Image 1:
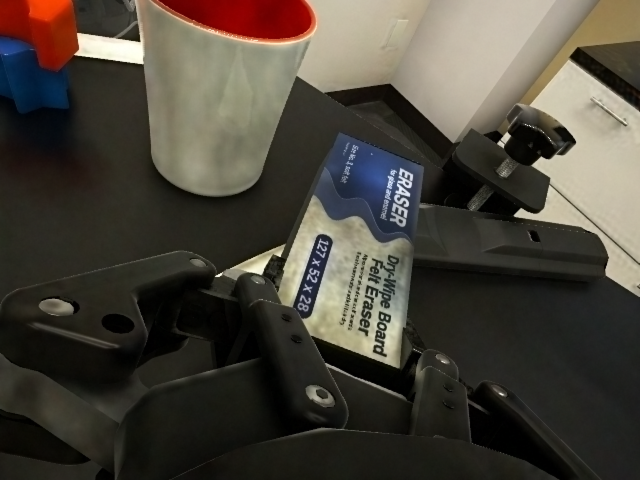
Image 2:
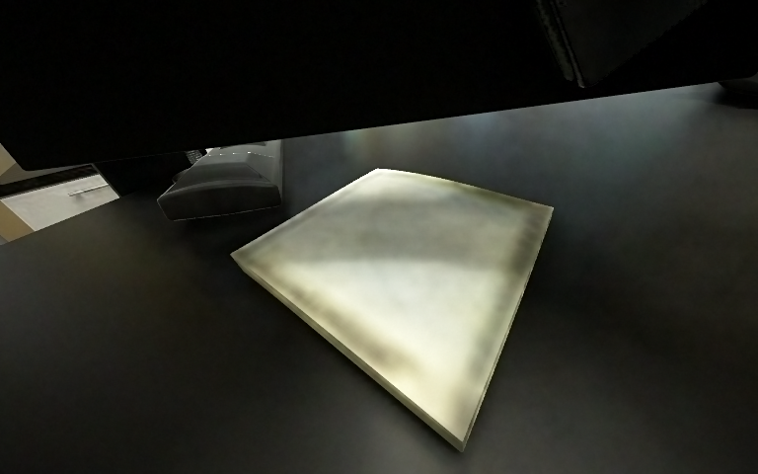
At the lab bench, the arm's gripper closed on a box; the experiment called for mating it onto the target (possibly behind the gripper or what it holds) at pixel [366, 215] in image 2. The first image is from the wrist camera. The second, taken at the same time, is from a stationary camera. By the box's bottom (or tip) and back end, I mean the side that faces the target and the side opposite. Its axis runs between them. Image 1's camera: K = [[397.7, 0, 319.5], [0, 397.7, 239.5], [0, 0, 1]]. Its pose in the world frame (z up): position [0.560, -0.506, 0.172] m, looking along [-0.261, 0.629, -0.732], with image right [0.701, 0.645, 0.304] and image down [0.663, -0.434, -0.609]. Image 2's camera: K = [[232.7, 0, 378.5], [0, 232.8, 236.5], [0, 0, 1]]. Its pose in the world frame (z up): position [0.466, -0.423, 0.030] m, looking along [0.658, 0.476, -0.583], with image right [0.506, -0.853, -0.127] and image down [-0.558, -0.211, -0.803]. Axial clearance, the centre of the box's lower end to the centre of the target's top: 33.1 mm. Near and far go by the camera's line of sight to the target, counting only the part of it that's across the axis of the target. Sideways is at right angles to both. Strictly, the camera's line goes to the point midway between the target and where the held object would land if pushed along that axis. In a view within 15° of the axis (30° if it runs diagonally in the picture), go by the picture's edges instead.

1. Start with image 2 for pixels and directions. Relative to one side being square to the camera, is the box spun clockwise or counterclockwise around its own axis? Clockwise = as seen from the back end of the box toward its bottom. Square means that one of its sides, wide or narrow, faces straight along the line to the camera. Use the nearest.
clockwise
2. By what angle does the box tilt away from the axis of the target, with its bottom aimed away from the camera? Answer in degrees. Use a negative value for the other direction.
1.0
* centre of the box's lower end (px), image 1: [338, 259]
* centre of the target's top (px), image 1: [318, 293]
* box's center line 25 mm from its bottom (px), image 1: [355, 227]
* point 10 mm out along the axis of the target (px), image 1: [323, 284]
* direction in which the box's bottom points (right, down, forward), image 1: [-0.29, 0.62, 0.73]
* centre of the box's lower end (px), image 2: [345, 108]
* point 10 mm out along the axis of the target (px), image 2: [361, 189]
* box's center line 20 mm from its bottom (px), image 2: [325, 3]
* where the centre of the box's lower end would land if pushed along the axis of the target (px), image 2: [365, 215]
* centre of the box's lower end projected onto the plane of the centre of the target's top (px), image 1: [318, 293]
